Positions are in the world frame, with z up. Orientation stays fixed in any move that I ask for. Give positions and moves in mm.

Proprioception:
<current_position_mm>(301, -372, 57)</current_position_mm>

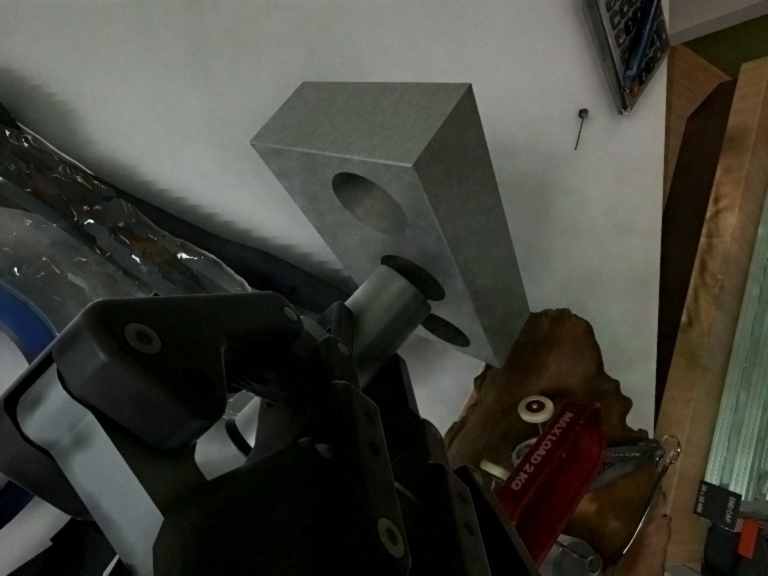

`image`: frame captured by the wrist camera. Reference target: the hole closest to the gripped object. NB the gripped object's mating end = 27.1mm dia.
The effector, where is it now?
(301, -372, 57)
